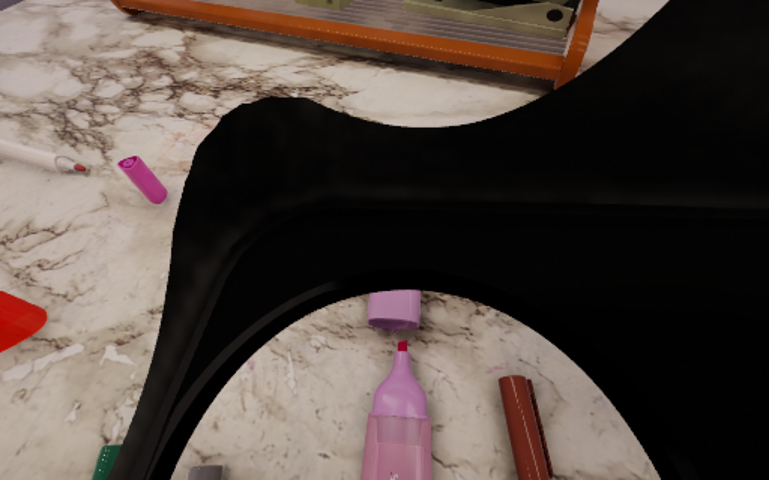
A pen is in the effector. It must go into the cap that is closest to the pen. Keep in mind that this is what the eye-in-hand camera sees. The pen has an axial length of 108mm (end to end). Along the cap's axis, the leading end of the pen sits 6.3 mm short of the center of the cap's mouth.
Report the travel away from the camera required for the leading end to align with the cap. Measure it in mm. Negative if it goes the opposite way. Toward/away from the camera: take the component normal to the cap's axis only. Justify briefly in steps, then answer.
Leading end at [403, 340], cap at [393, 324]
Gap along the axis ≈ 6.3 mm
Pushed straight in, it lands at [403, 326]
Its miss has a component of 1.1 px away from the camera
Scale that way ≈ 0.71 px/mm
Offset = 1.1 / 0.71 = 1.5 mm
Answer: -1.5
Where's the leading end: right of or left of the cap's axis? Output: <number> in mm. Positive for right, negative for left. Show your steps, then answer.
Leading end at [403, 340], cap at [393, 324]
Gap along the axis ≈ 6.3 mm
Pushed straight in, it lands at [403, 326]
Its miss has a component of 11.0 px right
Scale that way ≈ 2.2 px/mm
Offset = 11.0 / 2.2 = 5.0 mm
Answer: 5.0
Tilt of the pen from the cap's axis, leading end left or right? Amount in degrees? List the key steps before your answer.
Leading end at [403, 340]
30 mm back along its center line: [399, 414]
If it were straight, that would be at [398, 414]
The difference has a component of 1.2 px right
At about 2.51 px/mm, that's 1.2 / 2.51 = 0.5 mm
Its rear end leans asin(0.5 / 30) = 1° that way, so its leading end points left
Answer: left, 1°
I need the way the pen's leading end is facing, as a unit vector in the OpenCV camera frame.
[0.08, -0.83, 0.55]
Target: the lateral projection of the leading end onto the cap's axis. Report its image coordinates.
[391, 338]
